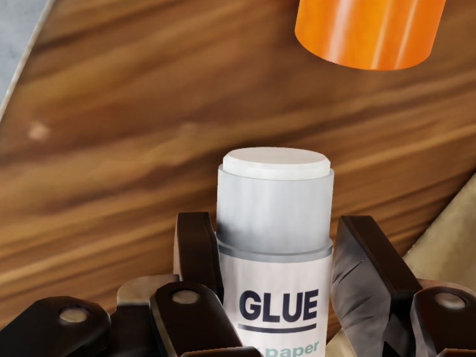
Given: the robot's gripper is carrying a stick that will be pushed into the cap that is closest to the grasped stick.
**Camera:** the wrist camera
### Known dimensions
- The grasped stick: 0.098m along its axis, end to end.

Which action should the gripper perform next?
Swing the stick's rear end 7 degrees left and 22 degrees farther from the camera, pivoting on its leading end. Shift the stick 13 mm right and 12 mm farther from the camera. Then slide it straight in.
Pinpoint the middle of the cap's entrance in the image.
(362,39)
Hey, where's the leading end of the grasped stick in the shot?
(276,154)
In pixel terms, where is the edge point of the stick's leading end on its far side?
(282,146)
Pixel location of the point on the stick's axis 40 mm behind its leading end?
(267,329)
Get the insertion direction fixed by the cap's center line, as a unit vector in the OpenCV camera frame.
[0.04, -0.78, -0.63]
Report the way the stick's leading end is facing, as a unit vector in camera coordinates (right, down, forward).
[0.01, -0.96, -0.27]
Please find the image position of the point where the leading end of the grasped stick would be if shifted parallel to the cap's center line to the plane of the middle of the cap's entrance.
(293,55)
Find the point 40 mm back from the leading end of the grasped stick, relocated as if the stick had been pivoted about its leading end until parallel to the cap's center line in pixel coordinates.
(253,291)
